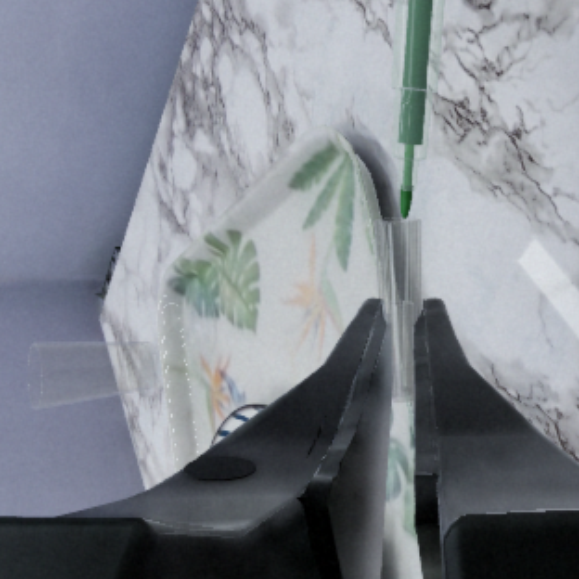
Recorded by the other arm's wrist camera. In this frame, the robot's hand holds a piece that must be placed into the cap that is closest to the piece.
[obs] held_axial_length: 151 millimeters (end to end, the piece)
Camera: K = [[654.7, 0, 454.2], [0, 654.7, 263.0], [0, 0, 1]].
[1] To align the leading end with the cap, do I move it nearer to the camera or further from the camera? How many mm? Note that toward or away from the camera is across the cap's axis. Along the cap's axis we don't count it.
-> Hard to tell from this view: somewhere between 7.0 mm nearer and 14.0 mm further. A closer look or another angle would help.
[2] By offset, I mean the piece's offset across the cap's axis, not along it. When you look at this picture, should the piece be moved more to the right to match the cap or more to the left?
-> left
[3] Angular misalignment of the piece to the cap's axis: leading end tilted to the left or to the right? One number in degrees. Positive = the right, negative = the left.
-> -5.2
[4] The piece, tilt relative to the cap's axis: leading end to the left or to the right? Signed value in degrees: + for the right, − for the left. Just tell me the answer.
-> -5.2
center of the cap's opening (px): [398, 220]
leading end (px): [404, 219]
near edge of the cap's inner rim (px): [398, 221]
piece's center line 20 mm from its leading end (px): [411, 124]
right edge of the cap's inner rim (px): [417, 219]
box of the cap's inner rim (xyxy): [379, 218, 417, 221]
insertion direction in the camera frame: [0.01, 0.99, 0.15]
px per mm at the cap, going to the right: 4.5
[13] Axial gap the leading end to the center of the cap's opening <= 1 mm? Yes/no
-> yes
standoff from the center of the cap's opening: 0.6 mm
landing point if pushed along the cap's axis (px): [404, 222]
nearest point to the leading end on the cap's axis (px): [398, 217]
